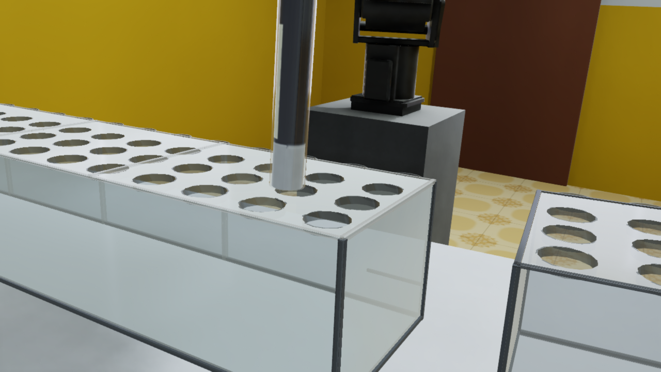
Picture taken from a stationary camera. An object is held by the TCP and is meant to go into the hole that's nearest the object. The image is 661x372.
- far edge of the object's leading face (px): (287, 180)
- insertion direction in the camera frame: [-0.06, 0.96, 0.29]
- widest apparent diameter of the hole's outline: 43 px
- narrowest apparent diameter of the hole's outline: 13 px
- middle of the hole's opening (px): (296, 190)
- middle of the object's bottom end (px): (287, 185)
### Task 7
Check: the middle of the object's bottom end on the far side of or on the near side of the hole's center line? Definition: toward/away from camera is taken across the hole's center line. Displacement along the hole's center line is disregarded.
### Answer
near side
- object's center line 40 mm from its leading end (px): (295, 29)
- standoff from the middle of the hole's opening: 2.6 mm
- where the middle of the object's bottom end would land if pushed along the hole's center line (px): (286, 194)
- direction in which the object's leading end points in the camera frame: [-0.08, 0.95, 0.30]
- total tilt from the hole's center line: 1°
